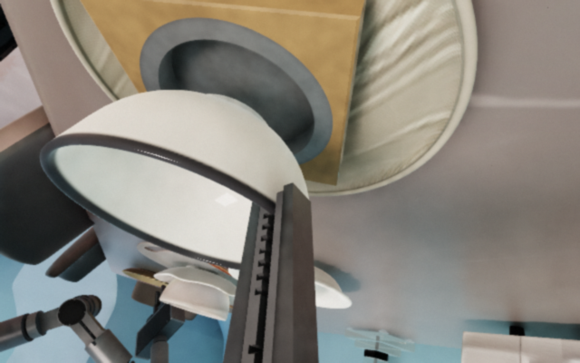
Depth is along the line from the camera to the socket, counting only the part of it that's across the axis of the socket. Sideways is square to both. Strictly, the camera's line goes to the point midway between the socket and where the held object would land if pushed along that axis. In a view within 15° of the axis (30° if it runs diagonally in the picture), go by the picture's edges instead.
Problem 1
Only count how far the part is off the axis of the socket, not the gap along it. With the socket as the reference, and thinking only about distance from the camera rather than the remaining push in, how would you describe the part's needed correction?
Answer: Closer to the camera
